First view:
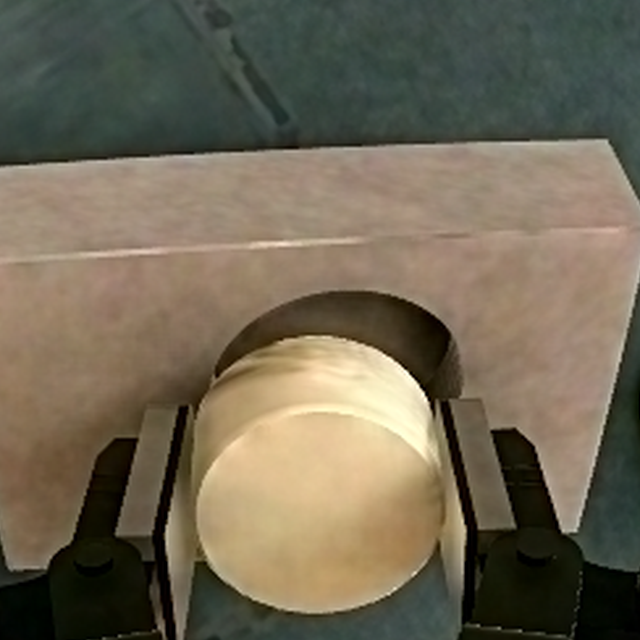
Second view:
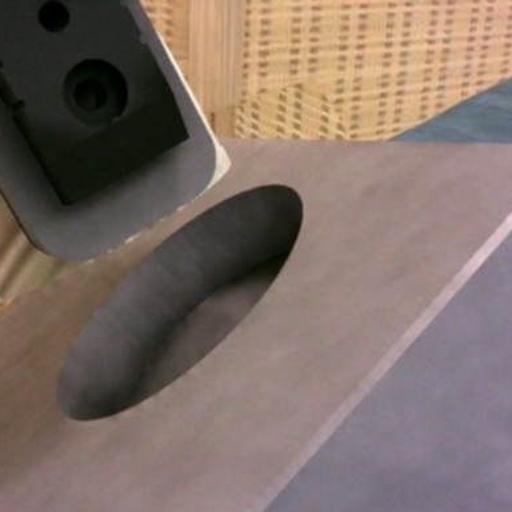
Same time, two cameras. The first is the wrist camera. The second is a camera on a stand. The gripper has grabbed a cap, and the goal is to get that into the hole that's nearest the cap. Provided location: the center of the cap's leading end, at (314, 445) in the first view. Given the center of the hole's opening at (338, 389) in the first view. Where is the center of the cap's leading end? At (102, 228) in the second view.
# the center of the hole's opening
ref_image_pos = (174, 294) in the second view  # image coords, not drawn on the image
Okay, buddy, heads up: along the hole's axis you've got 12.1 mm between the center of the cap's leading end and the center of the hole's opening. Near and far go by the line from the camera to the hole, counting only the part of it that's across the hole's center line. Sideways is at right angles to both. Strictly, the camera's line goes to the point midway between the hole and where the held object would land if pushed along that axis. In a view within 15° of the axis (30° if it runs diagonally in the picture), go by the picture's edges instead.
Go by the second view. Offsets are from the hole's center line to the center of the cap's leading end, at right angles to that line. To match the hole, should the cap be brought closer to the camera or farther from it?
Closer
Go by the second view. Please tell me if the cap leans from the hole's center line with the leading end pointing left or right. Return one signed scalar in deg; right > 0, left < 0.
-14
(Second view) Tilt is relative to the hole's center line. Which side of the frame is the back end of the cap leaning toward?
Right
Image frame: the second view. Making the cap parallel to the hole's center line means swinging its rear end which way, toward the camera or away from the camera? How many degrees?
toward, 6 deg
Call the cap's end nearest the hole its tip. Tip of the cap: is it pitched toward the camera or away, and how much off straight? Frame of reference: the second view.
Toward, 6°
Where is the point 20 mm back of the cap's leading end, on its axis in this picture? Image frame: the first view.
(318, 517)
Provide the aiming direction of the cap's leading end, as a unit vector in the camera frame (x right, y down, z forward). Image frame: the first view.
[-0.01, -0.48, 0.87]
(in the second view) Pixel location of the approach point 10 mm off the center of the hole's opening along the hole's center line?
(124, 242)
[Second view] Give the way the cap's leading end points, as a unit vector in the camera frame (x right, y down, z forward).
[0.45, 0.86, 0.24]
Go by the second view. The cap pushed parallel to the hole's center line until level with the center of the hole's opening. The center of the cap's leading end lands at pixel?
(160, 290)
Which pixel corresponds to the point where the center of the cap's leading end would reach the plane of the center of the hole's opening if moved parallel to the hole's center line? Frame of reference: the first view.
(306, 392)
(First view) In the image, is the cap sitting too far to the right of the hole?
No
